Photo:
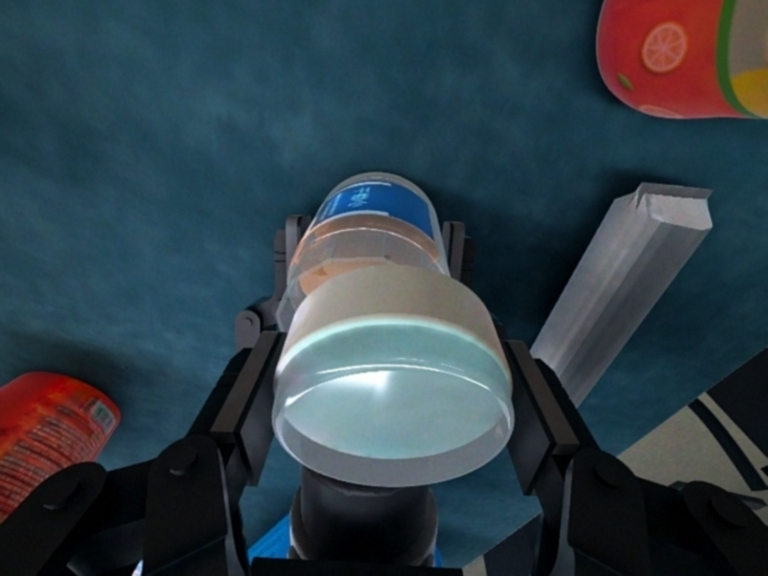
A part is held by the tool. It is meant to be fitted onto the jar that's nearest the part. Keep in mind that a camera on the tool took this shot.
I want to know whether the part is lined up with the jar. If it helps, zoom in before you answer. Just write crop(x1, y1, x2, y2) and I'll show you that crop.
crop(250, 150, 640, 540)
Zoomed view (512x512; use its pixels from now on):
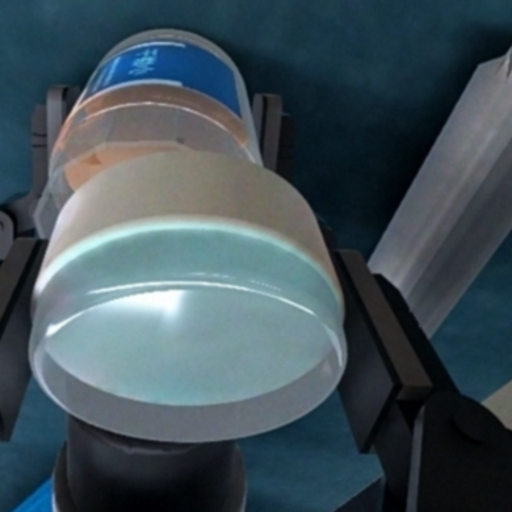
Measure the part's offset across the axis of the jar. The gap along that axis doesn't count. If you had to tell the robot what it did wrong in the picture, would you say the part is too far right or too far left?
I'd say it's too far right.
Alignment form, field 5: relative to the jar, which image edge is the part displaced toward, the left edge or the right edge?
Right edge
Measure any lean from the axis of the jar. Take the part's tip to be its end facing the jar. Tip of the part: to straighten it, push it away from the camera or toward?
Away
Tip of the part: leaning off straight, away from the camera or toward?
Toward
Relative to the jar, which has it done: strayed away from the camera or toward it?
away
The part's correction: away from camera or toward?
Toward the camera.
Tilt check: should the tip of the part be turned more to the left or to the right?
right
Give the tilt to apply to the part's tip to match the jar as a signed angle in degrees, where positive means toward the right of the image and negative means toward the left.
+2°
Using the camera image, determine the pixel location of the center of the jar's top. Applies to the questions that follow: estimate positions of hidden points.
[150, 239]
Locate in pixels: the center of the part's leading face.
[185, 258]
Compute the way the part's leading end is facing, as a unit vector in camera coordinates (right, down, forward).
[0.01, -0.61, 0.79]
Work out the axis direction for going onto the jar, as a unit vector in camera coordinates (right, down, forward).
[0.04, -0.57, 0.82]
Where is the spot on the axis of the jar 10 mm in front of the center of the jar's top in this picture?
[146, 267]
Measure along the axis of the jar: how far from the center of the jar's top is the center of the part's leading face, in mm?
4 mm
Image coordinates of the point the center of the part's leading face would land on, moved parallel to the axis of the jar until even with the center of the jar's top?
[186, 247]
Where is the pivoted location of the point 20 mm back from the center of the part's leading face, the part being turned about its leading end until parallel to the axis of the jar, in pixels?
[184, 323]
